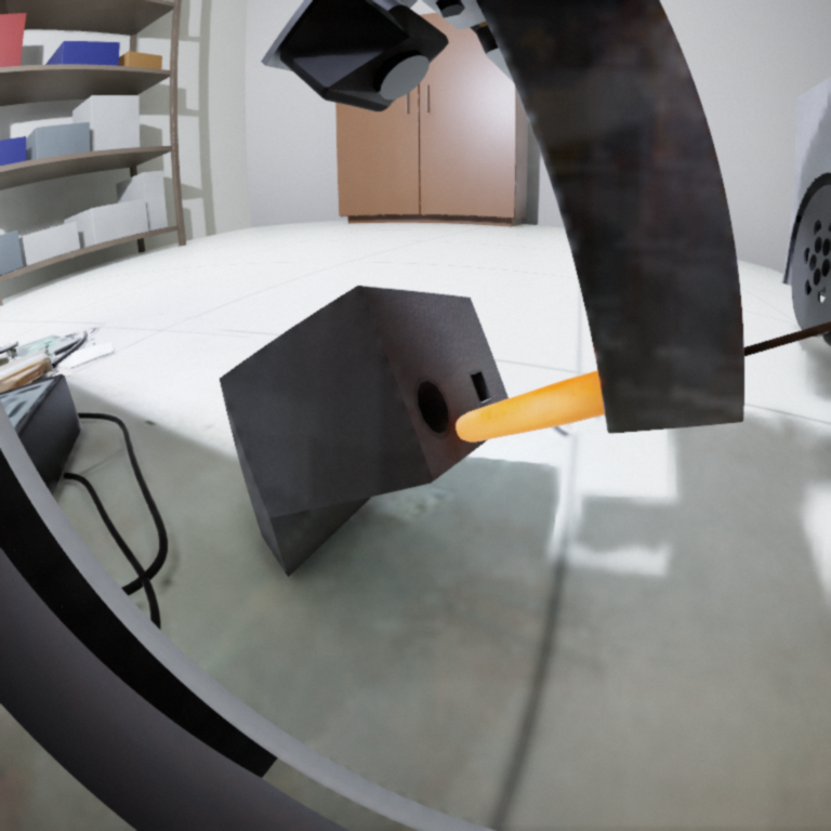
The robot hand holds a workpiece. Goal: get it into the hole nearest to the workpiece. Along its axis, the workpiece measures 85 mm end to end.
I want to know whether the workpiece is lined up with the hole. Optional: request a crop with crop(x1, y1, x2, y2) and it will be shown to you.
crop(370, 330, 620, 580)
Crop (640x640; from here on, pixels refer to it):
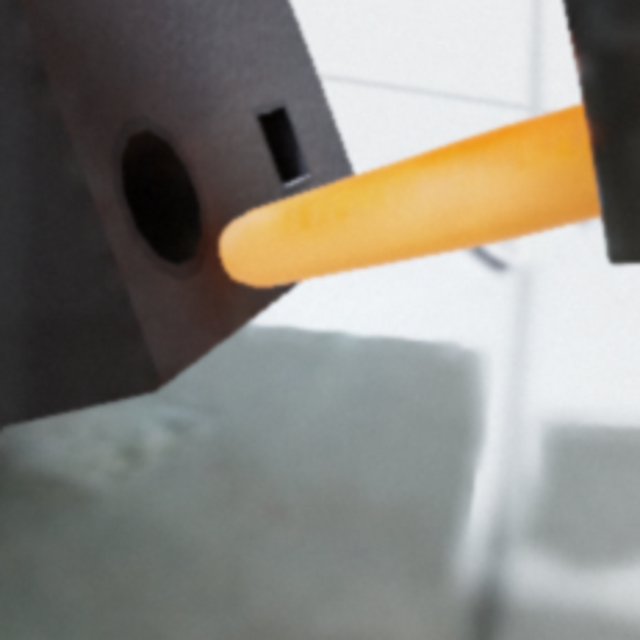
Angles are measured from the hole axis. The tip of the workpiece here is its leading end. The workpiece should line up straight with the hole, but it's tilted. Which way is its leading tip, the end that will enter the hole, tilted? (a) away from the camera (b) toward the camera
a
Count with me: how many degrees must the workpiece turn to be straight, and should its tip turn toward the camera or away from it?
4 degrees, toward the camera.
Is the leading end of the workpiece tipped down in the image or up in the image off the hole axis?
up
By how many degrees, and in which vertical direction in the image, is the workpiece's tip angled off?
2° up
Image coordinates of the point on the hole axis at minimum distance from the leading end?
(177, 192)
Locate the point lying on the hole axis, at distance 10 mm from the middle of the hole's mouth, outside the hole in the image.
(264, 161)
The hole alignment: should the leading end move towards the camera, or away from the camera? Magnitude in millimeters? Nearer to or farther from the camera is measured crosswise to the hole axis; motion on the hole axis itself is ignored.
towards, 7 mm
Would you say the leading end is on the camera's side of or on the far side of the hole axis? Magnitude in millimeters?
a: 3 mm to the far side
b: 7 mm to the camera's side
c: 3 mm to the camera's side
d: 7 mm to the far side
d
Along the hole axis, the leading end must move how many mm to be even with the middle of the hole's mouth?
1 mm
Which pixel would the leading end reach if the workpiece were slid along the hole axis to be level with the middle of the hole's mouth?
(221, 259)
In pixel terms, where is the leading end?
(234, 254)
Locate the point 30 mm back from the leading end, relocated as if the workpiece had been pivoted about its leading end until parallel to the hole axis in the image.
(552, 153)
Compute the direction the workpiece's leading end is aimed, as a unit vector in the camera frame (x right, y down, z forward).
[-0.78, 0.24, 0.58]
